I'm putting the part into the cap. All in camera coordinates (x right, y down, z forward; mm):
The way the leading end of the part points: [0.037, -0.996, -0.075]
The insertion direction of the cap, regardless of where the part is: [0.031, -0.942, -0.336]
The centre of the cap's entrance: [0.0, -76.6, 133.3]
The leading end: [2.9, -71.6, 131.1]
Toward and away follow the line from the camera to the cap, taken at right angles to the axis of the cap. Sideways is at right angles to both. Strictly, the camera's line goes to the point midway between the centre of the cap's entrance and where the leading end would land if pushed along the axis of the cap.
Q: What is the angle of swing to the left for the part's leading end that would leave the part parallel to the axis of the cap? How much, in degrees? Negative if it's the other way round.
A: 0
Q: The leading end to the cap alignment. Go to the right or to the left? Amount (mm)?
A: Left, 3 mm
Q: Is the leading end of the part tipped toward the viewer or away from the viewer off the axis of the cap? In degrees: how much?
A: Away, 15°
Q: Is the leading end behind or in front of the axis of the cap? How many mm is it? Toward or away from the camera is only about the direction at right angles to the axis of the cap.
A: In front, 4 mm
